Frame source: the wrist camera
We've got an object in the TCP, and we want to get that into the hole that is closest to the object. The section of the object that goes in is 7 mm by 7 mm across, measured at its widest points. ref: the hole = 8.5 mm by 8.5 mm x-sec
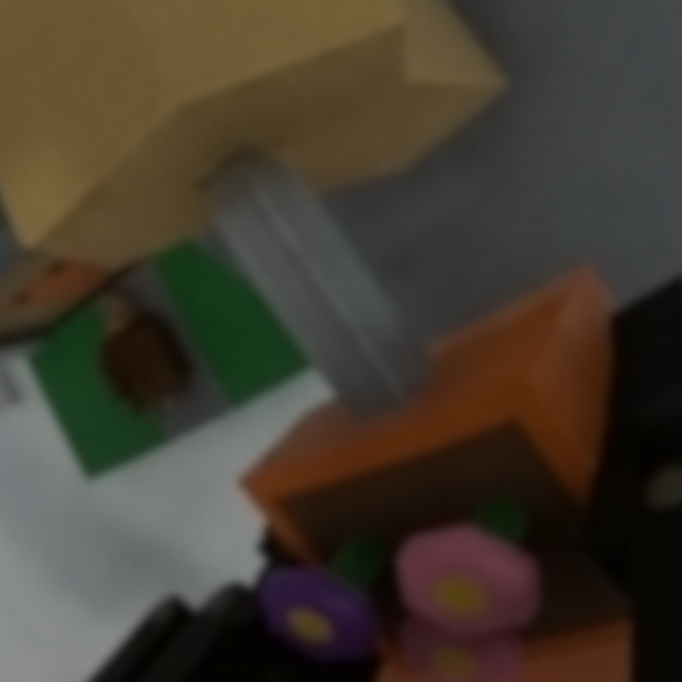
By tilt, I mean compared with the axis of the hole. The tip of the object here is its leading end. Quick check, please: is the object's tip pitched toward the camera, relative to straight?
Yes
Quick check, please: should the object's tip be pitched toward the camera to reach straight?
No
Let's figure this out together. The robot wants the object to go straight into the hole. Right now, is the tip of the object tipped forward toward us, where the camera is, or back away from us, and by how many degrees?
Forward toward us, 11 degrees.
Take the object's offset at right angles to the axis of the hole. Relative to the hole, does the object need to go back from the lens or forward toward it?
Back from the lens, 8.7 mm.
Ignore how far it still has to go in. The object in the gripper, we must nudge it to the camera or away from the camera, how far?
Away from the camera, 8.7 mm.
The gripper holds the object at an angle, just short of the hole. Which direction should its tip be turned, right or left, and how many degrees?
Right, 3 degrees
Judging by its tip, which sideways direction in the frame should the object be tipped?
Right
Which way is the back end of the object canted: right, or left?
It's canted right.
